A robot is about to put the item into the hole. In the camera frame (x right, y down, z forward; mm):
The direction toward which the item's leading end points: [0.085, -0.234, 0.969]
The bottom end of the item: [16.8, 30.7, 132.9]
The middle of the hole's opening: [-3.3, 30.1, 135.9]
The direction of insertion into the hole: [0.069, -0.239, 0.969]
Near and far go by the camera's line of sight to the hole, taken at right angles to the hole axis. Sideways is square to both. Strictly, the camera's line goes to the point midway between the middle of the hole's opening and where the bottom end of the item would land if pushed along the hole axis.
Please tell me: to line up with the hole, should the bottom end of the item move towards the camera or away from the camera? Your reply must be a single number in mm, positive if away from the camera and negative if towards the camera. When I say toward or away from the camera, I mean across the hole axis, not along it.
0.7

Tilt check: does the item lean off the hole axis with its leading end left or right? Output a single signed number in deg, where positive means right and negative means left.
1

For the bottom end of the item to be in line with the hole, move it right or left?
Left

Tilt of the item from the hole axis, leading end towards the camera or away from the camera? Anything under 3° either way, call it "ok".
ok
